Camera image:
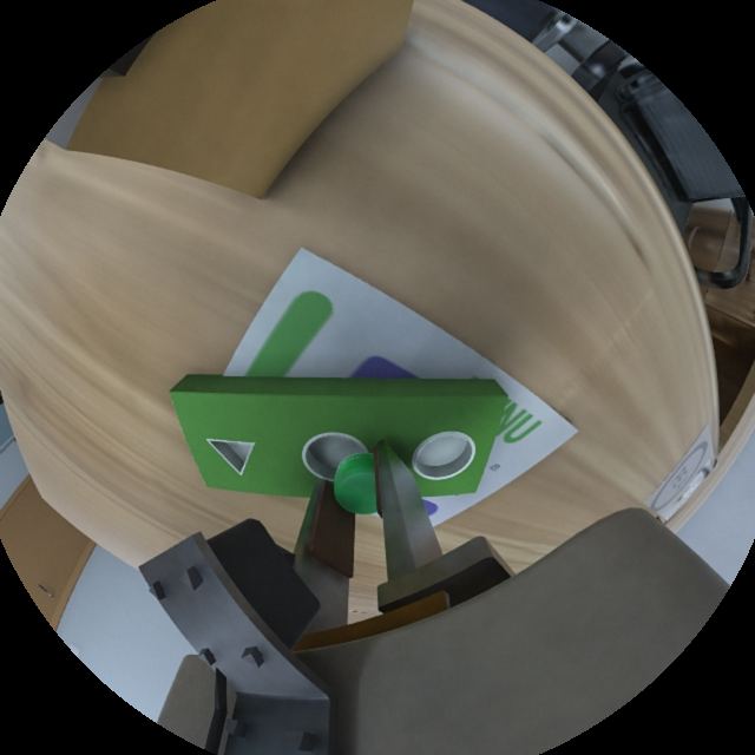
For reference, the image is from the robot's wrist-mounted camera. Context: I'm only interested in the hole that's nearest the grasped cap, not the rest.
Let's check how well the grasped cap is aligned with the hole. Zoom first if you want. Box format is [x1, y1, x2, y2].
[290, 350, 490, 550]
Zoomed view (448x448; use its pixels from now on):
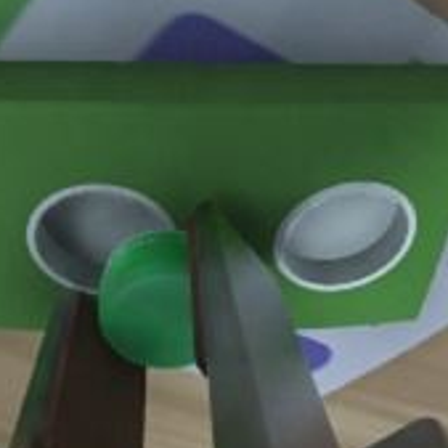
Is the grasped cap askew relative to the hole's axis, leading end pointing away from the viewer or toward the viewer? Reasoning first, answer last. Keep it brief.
Leading end at [166, 282]
10 mm back along its center line: [167, 308]
If it were straight, that would be at [167, 314]
The difference has a component of 5.1 px toward the viewer
At about 2.94 px/mm, that's 5.1 / 2.94 = 1.7 mm
Its back end leans asin(1.7 / 10) = 10° that way, so its leading end points away from the viewer
=> away
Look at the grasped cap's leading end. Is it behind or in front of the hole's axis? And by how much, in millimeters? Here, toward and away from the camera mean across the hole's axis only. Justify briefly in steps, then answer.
Leading end at [166, 282], hole at [102, 244]
Gap along the axis ≈ 3.4 mm
Pushed straight in, it lands at [166, 271]
Its miss has a component of 24.5 px away from the viewer
Scale that way ≈ 3.06 px/mm
Offset = 24.5 / 3.06 = 8.0 mm
=> 8.0 mm behind
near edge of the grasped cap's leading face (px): [170, 229]
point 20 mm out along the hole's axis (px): [96, 310]
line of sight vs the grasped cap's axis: 36°
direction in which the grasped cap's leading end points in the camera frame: [-0.06, -0.28, 0.96]
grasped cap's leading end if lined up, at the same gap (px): [101, 254]
